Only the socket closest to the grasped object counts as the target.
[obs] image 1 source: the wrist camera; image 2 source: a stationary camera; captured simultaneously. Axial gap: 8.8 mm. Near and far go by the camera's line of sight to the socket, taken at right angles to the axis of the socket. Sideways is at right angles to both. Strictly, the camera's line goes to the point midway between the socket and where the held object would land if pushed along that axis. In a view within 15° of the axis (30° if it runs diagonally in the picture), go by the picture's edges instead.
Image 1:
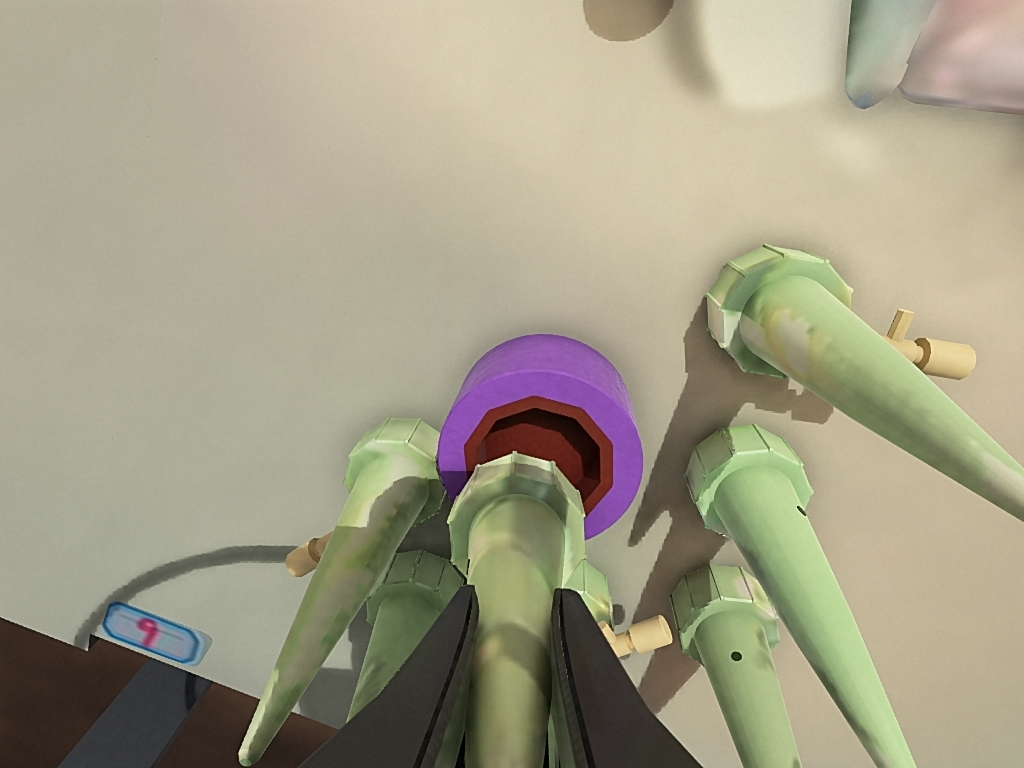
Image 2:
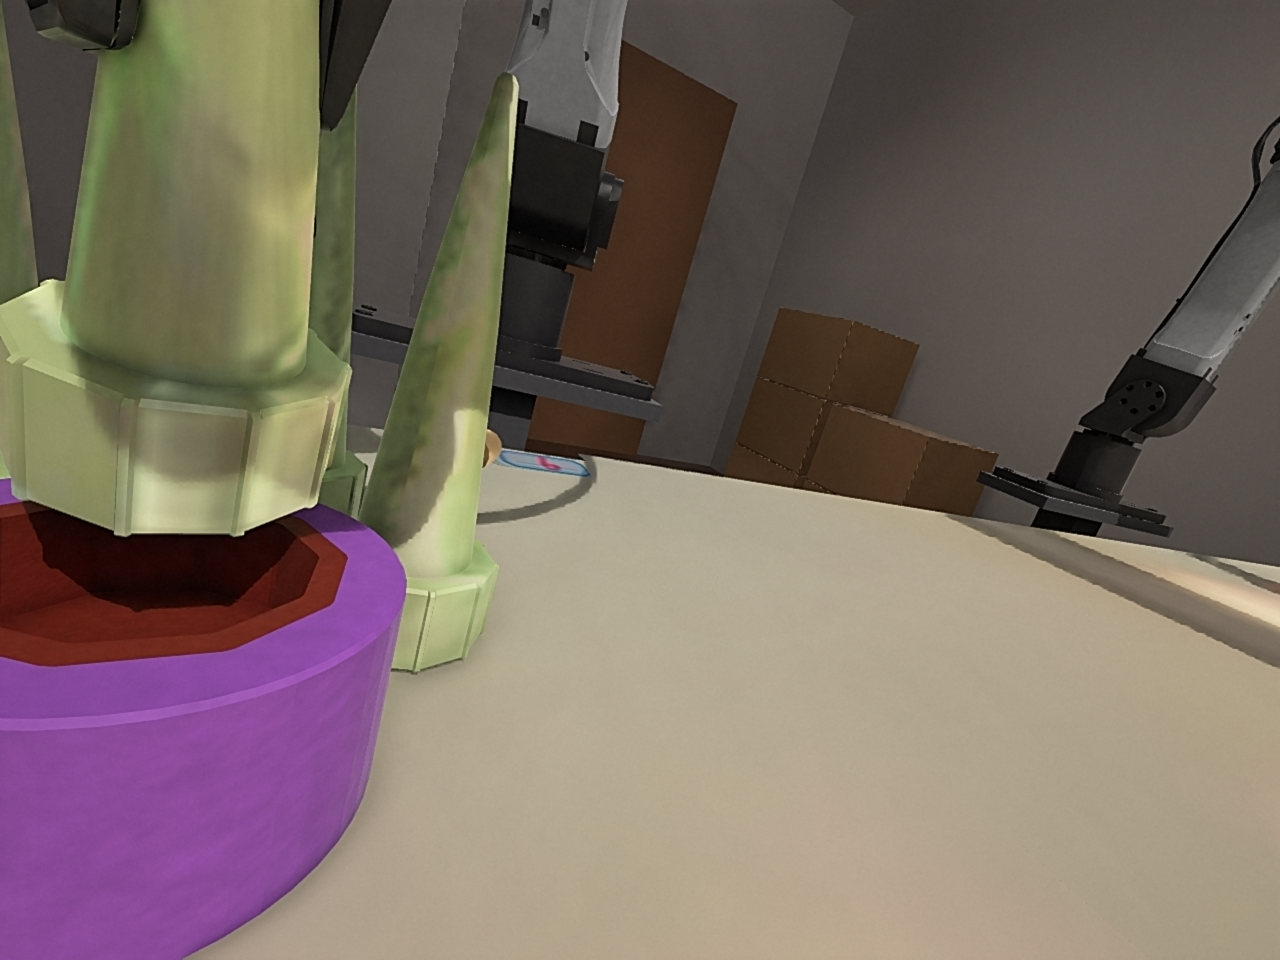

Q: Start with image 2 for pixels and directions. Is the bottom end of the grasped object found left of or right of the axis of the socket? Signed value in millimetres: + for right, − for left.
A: +2.0
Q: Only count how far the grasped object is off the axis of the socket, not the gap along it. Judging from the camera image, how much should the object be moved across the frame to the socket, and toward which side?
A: 2.0 mm toward the left
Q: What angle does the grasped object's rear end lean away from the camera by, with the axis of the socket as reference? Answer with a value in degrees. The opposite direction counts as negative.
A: -14
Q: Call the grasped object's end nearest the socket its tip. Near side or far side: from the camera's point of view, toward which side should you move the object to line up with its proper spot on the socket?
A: Near side
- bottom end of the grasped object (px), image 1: (518, 512)
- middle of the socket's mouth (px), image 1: (538, 466)
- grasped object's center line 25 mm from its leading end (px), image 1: (516, 560)
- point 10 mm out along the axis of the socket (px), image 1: (536, 487)
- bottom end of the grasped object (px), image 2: (183, 457)
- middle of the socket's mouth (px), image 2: (152, 558)
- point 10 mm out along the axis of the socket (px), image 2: (159, 473)
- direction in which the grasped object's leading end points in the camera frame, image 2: [-0.40, 0.82, 0.42]
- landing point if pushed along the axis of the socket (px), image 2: (177, 523)
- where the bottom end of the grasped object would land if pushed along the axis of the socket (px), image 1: (521, 493)
